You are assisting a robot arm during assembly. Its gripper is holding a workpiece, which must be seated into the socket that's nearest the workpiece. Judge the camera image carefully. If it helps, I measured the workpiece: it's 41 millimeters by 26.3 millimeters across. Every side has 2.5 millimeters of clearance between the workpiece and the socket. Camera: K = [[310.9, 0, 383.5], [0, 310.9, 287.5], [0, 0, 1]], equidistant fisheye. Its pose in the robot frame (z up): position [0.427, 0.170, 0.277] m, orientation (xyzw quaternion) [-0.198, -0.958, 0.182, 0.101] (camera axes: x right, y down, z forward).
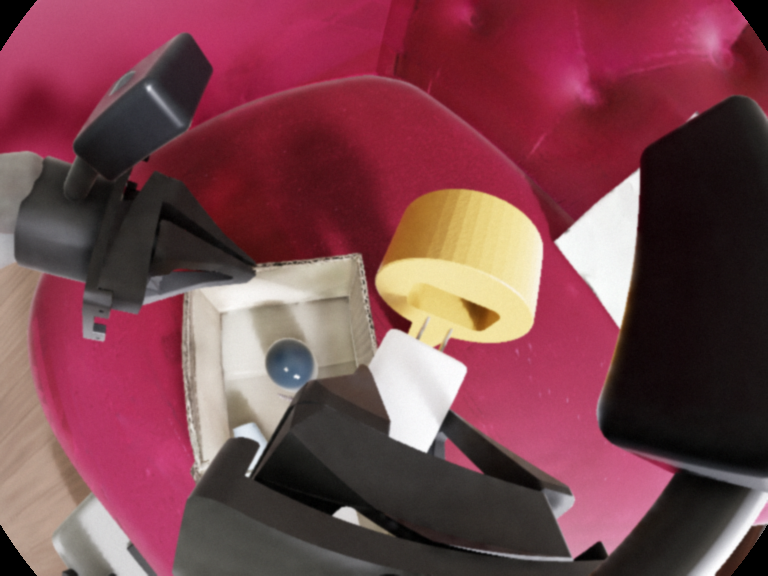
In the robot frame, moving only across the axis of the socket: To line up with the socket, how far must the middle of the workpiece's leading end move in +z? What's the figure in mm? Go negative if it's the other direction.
0.4
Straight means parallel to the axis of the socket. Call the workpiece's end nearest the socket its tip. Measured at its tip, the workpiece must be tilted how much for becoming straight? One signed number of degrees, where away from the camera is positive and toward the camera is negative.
+2°
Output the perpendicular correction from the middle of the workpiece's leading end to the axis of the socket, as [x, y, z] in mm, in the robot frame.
[-2.5, 2.6, 0.4]
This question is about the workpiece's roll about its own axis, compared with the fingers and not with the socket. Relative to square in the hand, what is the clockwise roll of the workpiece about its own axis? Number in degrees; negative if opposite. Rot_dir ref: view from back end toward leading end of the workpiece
-12
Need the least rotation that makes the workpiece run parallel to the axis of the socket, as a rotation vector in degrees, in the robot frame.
[3, -3, 7]
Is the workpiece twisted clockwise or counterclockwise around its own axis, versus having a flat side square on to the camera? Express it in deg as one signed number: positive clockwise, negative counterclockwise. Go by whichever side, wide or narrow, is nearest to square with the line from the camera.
7
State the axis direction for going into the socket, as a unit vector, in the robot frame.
[-0.72, -0.70, 0.00]
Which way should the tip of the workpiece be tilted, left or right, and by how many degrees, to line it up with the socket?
Left, 7 degrees
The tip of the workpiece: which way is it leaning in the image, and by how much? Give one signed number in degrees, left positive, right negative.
-7°
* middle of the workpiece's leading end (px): (439, 323)
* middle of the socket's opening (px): (451, 309)
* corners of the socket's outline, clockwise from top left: (415, 279), (505, 315), (479, 333), (404, 303)
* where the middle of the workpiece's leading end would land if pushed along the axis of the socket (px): (444, 306)
